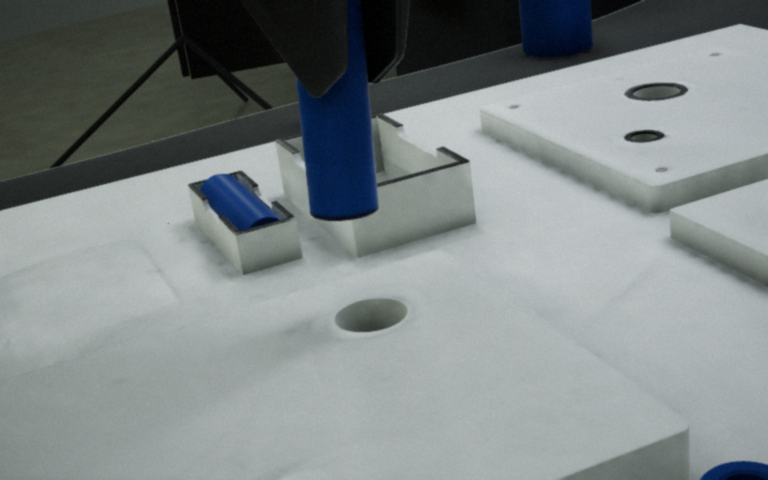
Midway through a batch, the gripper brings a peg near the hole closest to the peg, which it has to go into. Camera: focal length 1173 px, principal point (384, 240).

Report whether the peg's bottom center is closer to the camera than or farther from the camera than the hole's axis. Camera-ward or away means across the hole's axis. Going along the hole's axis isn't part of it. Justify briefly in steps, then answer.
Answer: Bottom at (344, 212), hole at (371, 314)
Gap along the axis ≈ 25.1 mm
Pushed straight in, it lands at (359, 309)
Its miss has a component of 6.4 px farther from the camera
Scale that way ≈ 1.84 px/mm
Offset = 6.4 / 1.84 = 3.5 mm
Final answer: Farther
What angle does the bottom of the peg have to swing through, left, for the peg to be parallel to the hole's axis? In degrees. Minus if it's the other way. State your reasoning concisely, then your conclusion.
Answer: Bottom at (344, 212)
20 mm back along its center line: (336, 126)
If it were straight, that would be at (332, 129)
The difference has a component of 4.8 px right
At about 4.45 px/mm, that's 4.8 / 4.45 = 1.1 mm
Its rear end leans asin(1.1 / 20) = 3° that way, so its bottom points left
Final answer: -3
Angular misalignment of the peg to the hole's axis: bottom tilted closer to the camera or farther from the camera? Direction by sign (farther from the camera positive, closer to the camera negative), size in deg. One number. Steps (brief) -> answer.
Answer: If it were straight, the peg would be seen about 69° from end-on
It's seen about 75° from end-on
Its rear end leans 75 - 69 = 6° farther from the camera, so its bottom points closer to the camera
Final answer: -6
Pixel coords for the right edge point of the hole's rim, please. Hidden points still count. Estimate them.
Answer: (407, 308)
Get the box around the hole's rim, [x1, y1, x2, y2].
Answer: [334, 298, 407, 331]
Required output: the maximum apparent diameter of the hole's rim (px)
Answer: 73
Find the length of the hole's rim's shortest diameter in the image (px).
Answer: 32
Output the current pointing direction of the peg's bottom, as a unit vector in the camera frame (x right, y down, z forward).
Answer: [0.08, 0.96, 0.28]
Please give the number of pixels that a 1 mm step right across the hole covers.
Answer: 4.2
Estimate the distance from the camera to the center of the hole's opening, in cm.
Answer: 27.7 cm
